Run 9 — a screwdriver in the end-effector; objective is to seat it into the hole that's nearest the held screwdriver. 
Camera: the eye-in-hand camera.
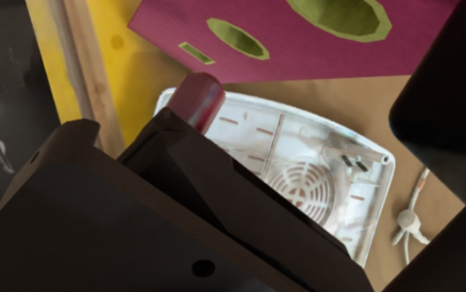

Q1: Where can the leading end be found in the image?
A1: (209, 80)

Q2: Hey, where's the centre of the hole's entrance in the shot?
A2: (237, 39)

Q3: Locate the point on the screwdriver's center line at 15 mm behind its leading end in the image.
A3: (193, 107)

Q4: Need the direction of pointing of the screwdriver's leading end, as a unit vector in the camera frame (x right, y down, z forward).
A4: [0.47, -0.80, 0.37]

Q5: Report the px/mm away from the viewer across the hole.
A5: 0.6

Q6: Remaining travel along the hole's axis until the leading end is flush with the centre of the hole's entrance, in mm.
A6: 20.9 mm

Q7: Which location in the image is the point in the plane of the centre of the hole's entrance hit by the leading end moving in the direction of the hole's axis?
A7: (233, 40)

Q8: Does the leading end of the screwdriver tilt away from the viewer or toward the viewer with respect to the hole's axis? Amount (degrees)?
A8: Away, 16°

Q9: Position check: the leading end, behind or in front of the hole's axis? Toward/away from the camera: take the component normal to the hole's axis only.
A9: Behind
